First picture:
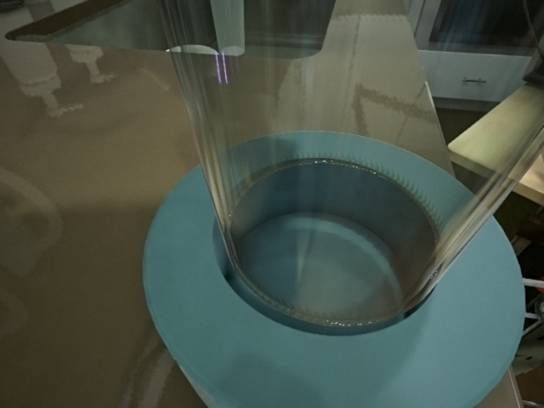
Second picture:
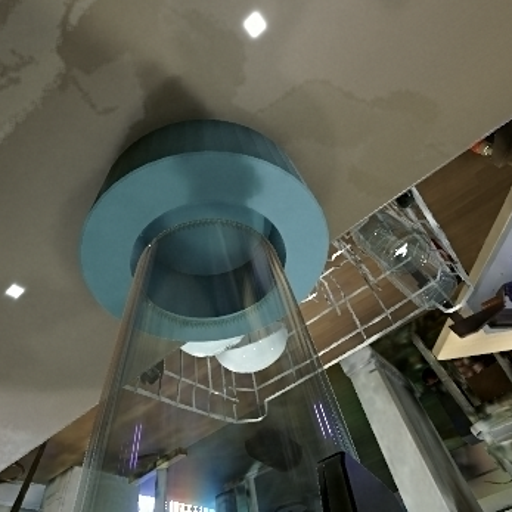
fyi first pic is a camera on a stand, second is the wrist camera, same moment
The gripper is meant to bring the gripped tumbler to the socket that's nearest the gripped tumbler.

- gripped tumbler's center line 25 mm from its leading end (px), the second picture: (212, 319)
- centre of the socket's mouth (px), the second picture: (210, 266)
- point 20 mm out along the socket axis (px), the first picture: (330, 177)
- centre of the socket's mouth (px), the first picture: (323, 224)
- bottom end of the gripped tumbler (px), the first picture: (329, 225)
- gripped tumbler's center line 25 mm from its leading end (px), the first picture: (340, 161)
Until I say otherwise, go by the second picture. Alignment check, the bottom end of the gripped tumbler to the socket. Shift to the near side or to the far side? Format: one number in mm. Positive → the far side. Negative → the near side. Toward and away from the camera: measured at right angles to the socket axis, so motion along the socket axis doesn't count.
-2.9
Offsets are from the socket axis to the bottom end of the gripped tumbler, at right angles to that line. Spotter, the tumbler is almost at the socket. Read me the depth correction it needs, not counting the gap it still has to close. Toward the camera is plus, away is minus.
+2.9 mm
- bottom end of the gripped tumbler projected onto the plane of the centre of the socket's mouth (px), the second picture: (209, 271)
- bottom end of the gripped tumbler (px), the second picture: (209, 276)
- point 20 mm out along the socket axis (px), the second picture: (213, 299)
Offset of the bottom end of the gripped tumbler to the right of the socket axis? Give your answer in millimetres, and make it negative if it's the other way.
-0.7
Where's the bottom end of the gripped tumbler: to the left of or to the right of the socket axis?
left
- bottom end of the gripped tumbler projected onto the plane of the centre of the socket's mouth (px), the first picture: (328, 231)
